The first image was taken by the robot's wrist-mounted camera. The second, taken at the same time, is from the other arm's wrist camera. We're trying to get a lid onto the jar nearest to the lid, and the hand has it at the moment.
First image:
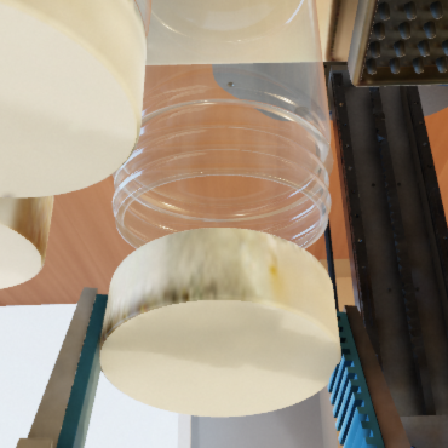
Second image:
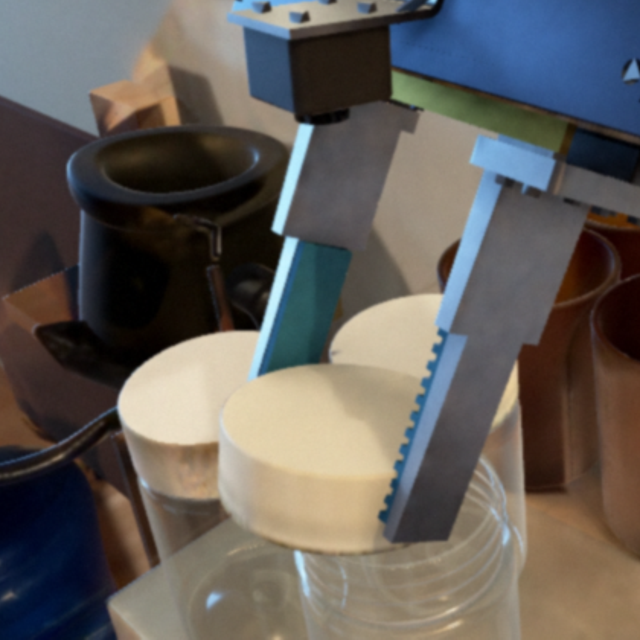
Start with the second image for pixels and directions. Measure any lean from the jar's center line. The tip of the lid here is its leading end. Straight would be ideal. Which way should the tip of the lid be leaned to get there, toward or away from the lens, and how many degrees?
Away from the lens, 9.5°
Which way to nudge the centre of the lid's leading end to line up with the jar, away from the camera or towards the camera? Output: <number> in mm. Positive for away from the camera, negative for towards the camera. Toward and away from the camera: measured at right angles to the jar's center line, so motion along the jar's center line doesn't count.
9
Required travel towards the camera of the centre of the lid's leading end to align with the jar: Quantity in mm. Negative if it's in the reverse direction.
-9
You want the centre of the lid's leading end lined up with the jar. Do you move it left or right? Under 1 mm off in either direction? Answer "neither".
Right
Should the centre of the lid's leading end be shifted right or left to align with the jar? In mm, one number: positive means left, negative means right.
-14
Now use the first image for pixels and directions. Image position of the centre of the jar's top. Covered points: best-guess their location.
(223, 227)
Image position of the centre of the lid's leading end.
(222, 299)
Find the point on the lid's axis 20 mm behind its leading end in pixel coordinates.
(221, 365)
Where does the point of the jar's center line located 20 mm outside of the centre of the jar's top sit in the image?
(223, 299)
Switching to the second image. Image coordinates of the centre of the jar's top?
(397, 493)
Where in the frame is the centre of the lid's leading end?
(341, 485)
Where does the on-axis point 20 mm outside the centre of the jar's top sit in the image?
(390, 434)
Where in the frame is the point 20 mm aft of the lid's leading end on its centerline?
(346, 415)
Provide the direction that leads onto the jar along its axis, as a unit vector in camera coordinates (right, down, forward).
[0.07, 0.86, 0.50]
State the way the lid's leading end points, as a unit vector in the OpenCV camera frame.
[-0.09, 0.94, 0.32]
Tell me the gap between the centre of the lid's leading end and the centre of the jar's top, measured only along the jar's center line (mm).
14 mm
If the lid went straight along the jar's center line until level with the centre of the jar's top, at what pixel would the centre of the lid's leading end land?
(348, 526)
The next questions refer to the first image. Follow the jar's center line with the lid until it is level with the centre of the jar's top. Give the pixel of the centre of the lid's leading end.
(222, 253)
